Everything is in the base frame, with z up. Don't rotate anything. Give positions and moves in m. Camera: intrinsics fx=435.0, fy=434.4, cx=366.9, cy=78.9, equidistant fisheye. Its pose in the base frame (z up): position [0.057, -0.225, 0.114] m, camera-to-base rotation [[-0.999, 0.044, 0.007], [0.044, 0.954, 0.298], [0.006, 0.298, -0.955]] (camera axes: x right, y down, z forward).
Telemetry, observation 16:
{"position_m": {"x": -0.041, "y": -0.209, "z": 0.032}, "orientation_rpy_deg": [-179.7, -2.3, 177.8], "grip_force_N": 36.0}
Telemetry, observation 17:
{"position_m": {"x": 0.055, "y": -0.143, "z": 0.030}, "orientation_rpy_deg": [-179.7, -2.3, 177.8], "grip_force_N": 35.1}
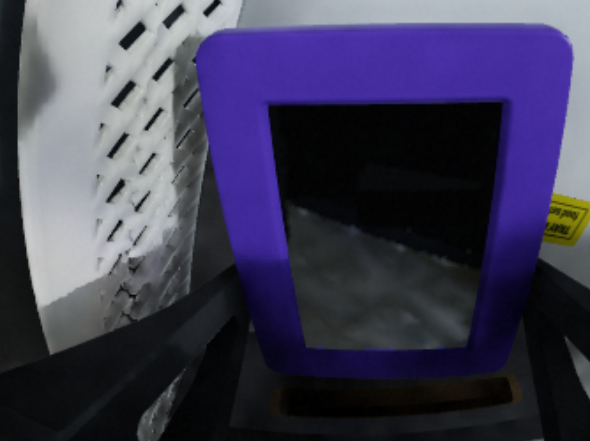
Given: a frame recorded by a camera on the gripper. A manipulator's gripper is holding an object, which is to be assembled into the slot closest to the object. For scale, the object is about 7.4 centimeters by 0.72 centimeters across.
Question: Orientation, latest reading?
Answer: [-179.7, -2.3, 177.8]
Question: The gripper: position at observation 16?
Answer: {"x": -0.041, "y": -0.209, "z": 0.032}
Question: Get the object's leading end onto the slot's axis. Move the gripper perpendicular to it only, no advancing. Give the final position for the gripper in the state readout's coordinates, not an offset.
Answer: {"x": 0.052, "y": -0.143, "z": 0.032}
